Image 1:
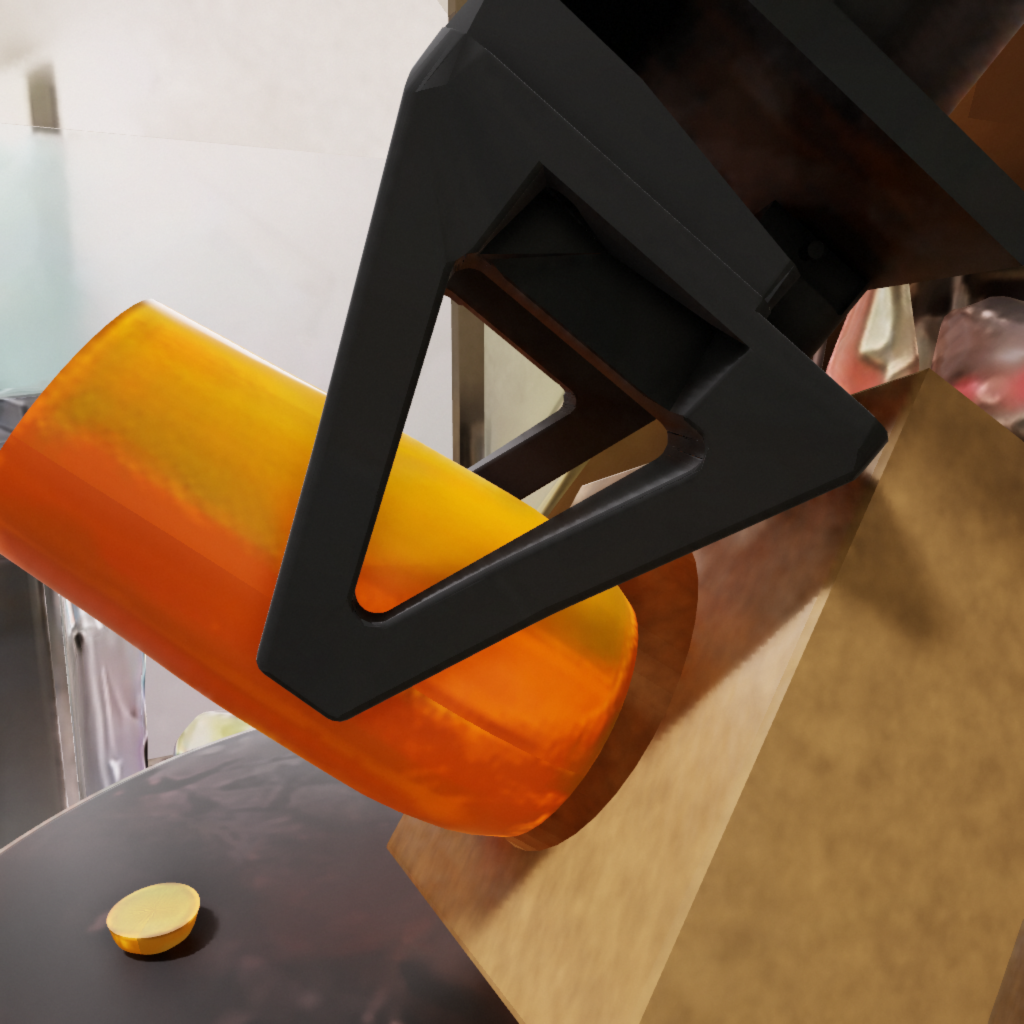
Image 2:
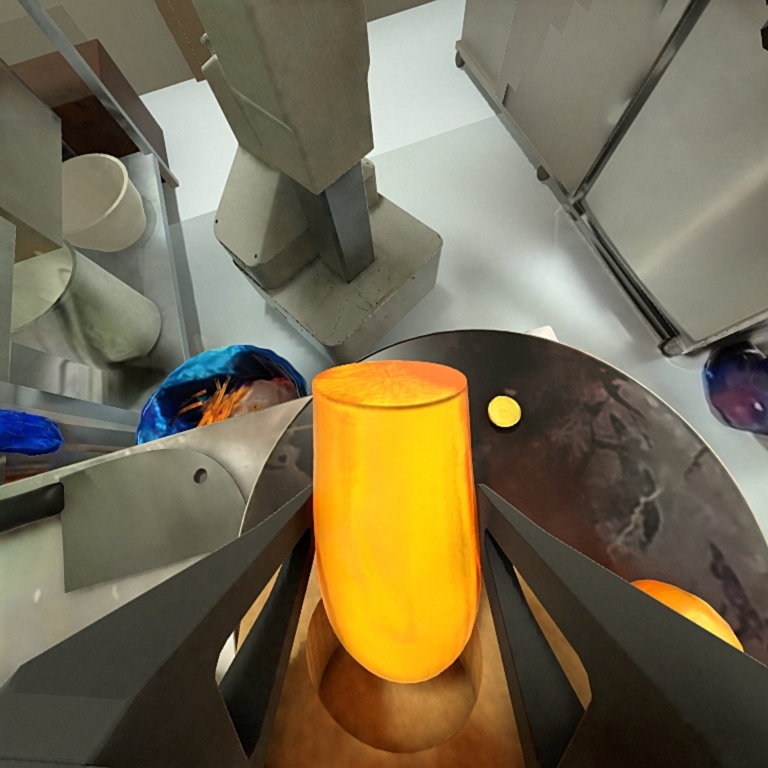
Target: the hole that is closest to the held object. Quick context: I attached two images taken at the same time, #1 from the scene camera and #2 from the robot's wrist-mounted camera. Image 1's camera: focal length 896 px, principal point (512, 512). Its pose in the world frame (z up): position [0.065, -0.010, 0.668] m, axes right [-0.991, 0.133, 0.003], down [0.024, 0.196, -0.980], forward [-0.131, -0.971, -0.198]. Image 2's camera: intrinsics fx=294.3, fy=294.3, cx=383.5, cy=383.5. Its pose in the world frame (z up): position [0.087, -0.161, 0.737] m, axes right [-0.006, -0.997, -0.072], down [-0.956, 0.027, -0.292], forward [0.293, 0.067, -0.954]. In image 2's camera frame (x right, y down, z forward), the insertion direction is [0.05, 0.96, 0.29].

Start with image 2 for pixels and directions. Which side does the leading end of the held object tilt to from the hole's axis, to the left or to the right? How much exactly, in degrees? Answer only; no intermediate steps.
0°
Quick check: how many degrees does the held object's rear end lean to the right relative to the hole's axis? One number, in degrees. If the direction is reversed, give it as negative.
0
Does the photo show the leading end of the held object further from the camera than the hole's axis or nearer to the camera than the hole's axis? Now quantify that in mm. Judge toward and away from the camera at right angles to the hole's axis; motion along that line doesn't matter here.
Further, 8 mm
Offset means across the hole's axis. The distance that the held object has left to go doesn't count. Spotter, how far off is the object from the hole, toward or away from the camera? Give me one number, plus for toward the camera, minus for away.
-8 mm
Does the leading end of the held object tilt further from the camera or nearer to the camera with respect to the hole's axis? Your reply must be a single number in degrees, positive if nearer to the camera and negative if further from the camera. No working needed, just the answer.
-1
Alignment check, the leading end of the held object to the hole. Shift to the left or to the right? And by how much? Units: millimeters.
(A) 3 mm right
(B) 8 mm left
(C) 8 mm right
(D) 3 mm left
D
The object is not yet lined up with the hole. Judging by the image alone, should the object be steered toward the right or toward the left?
Toward the left
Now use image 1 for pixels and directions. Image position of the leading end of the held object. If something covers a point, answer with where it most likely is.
(559, 708)
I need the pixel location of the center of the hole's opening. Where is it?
(590, 679)
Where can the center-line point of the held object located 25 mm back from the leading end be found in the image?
(443, 637)
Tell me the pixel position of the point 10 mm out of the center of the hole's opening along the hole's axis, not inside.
(543, 650)
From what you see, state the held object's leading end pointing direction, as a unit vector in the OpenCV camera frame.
[0.81, 0.54, 0.23]
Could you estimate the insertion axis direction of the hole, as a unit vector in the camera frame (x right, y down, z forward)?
[0.82, 0.53, 0.22]
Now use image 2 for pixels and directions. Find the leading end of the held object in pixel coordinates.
(399, 609)
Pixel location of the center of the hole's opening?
(391, 633)
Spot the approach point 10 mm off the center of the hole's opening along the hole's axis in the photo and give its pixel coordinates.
(390, 612)
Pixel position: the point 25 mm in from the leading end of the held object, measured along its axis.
(396, 559)
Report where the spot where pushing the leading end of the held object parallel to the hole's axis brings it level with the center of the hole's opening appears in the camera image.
(399, 610)
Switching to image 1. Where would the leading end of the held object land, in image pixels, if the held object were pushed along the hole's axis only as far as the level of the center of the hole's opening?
(561, 709)
